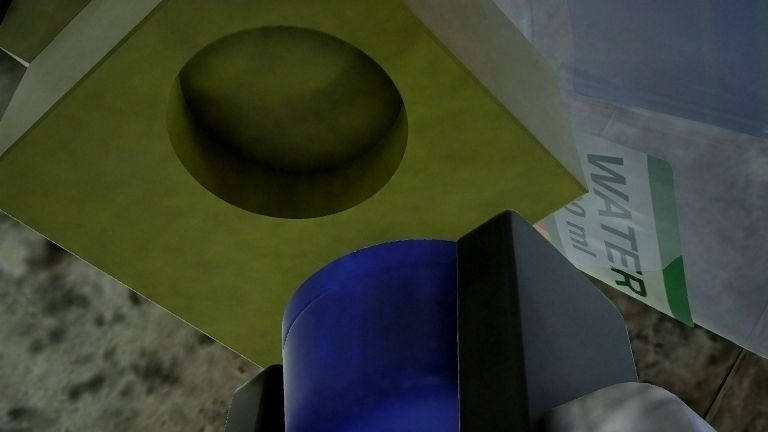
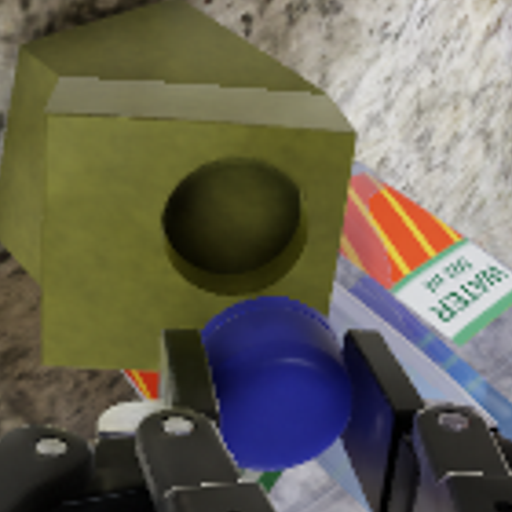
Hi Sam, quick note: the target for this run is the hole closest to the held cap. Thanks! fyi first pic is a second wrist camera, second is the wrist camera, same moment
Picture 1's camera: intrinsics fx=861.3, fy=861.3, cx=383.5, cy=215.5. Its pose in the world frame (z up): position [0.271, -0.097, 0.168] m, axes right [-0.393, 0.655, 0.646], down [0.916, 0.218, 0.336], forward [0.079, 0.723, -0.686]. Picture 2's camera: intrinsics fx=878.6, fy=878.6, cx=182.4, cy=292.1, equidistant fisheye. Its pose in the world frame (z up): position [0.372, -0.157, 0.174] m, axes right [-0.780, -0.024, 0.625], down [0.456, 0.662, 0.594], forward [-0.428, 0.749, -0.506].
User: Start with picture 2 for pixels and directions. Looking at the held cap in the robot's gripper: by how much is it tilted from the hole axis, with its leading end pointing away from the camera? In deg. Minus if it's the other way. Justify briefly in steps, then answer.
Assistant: Leading end at x=264, y=361
10 mm back along its center line: x=271, y=391
If it were straight, that would be at x=270, y=388
The difference has a component of 3.5 px away from the camera
At about 4.31 px/mm, that's 3.5 / 4.31 = 0.8 mm
Its tail end leans asin(0.8 / 10) = 5° that way, so its leading end points towards the camera
Answer: -5

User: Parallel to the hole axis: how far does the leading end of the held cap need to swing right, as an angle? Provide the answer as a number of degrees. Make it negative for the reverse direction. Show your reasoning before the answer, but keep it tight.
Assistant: Leading end at x=264, y=361
10 mm back along its center line: x=271, y=391
If it were straight, that would be at x=270, y=388
The difference has a component of 0.4 px right
At about 5.21 px/mm, that's 0.4 / 5.21 = 0.1 mm
Its tail end leans asin(0.1 / 10) = 1° that way, so its leading end points left
Answer: 1

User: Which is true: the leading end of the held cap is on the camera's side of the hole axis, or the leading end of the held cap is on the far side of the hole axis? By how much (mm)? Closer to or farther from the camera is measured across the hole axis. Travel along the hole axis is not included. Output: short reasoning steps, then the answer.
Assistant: Picture 2: leading end at x=264, y=361, hole at x=235, y=228
Picture 1: leading end at x=409, y=323, hole at x=288, y=131
Let g be the gap along the axis, d the offset away from picture 2's camera, and s the offset to the right in picture 2
s ≈ -0.1 mm
In picture 2 it looks 27.2 mm out along the axis: 0.4 g + 0.92 d = 27.2
In picture 1 it looks 21.4 mm out along the axis: 0.61 g + 0.29 d - 0.73 s = 21.4
Solving: g = 26.4 mm, d = 18.1 mm
Answer: Far side, 18.1 mm

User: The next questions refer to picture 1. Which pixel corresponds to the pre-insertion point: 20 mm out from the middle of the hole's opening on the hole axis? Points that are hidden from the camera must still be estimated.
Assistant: x=277, y=234

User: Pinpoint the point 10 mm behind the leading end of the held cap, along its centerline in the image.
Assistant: x=419, y=393

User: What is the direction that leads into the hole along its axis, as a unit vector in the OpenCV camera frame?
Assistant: [-0.02, -0.68, 0.73]

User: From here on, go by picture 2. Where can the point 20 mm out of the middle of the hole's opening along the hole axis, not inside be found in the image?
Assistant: x=244, y=268

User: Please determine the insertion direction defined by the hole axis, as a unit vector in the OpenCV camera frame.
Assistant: [-0.03, -0.45, 0.89]

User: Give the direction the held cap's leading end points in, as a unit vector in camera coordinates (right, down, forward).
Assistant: [-0.06, -0.52, 0.85]

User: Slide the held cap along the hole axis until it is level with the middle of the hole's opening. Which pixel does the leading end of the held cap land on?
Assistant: x=251, y=301

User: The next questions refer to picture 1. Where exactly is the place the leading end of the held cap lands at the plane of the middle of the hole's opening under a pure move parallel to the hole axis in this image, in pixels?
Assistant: x=402, y=182

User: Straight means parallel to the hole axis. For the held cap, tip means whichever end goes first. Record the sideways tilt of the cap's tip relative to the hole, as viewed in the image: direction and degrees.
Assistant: Left, 4°
